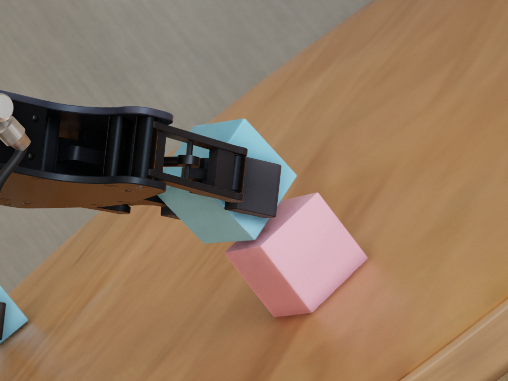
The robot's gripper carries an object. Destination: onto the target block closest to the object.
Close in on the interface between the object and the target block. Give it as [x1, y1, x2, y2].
[140, 140, 370, 370]
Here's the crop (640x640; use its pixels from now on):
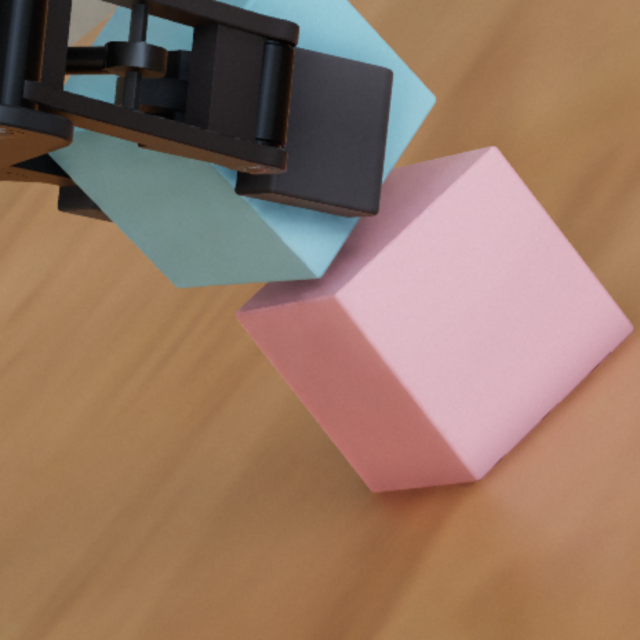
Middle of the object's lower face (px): x=307, y=195
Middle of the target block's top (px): x=362, y=229
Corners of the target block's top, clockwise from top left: x=229, y=315, x=389, y=167, x=497, y=142, x=333, y=295
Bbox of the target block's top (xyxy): [229, 142, 497, 315]
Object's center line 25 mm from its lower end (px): x=184, y=63
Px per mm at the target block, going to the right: 8.0
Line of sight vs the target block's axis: 78 deg
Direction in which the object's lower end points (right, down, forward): [0.62, 0.66, 0.43]
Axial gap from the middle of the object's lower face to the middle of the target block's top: 6 mm
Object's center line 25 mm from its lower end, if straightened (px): x=188, y=41
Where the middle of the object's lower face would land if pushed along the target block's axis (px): x=337, y=234
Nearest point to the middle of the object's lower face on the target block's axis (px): x=331, y=190
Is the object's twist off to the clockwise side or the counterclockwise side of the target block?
counterclockwise
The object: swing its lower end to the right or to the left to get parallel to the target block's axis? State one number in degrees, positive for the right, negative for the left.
-5
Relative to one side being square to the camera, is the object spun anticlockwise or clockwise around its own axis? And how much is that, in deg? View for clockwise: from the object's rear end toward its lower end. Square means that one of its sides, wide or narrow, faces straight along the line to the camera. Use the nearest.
Anticlockwise, 29 deg
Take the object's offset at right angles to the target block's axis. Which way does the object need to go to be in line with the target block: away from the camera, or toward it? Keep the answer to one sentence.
It needs to go toward the camera.
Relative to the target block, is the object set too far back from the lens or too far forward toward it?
Too far back from the lens, 6 mm.
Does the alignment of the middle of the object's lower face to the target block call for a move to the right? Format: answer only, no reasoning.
Yes
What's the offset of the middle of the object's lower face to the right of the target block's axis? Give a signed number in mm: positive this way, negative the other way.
-3
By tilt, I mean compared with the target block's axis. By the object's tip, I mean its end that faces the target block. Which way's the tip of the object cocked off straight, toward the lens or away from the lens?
Away
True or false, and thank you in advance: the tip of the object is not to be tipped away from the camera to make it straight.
True
